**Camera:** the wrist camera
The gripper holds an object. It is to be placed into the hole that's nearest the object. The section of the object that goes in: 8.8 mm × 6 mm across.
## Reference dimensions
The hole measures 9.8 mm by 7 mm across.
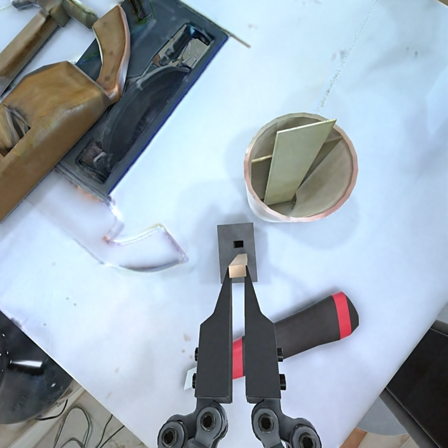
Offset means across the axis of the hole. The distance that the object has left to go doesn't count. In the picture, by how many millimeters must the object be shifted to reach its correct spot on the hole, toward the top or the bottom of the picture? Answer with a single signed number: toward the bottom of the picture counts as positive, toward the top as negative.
-11.9 mm
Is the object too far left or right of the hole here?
right
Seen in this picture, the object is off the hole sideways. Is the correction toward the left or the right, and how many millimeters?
Toward the left, 4.2 mm
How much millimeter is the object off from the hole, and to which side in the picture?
4.2 mm to the right
